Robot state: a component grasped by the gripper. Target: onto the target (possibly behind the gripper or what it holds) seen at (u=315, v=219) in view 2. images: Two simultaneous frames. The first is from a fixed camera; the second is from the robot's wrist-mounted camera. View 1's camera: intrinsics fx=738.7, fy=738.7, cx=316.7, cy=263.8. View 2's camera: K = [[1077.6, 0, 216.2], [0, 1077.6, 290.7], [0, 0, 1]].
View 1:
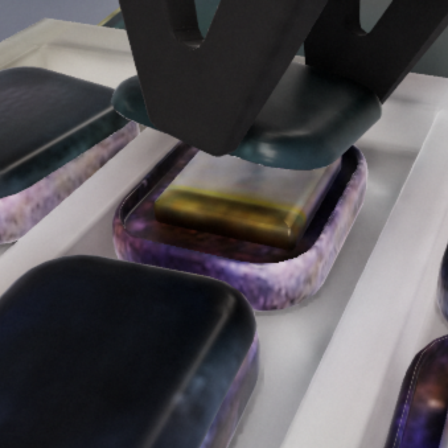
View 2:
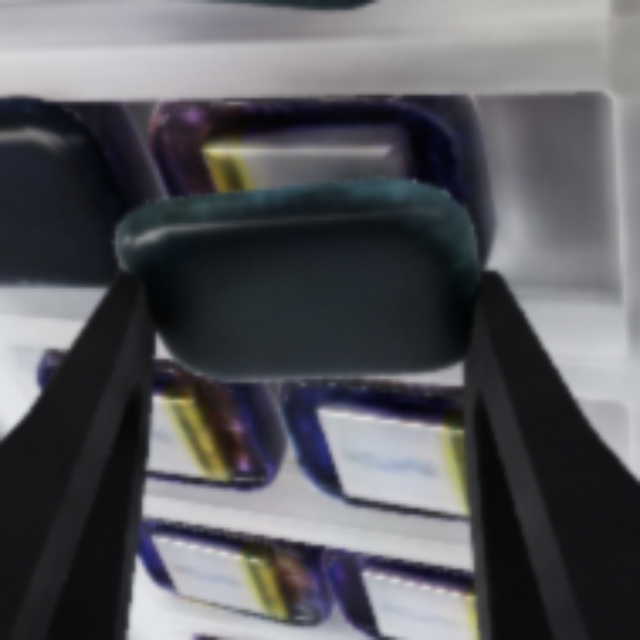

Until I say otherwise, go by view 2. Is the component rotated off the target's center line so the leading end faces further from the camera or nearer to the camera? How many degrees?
Nearer, 1 deg
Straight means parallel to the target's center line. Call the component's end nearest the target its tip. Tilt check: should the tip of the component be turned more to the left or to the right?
right
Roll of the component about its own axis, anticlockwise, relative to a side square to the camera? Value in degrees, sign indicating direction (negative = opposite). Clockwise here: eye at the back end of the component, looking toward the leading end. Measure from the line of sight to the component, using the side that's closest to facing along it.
16
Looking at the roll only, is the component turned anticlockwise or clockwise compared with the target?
Clockwise
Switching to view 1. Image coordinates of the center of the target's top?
(252, 172)
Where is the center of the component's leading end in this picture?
(257, 106)
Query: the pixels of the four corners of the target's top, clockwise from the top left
(217, 125), (343, 148), (294, 231), (149, 200)
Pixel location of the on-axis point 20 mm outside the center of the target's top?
(248, 70)
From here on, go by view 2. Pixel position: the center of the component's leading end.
(303, 286)
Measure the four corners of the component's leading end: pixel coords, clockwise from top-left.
(92, 203), (465, 168), (492, 360), (182, 374)
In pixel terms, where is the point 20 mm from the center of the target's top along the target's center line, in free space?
(271, 321)
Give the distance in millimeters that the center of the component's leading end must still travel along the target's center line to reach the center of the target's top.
13 mm
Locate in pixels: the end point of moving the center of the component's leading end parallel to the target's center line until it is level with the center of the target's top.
(329, 223)
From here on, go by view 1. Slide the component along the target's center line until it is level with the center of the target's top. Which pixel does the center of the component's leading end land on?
(259, 168)
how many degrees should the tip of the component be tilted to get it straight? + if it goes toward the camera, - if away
-7°
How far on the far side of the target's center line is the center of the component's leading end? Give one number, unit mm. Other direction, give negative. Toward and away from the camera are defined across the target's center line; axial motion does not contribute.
2
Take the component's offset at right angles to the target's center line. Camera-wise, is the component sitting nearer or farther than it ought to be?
farther
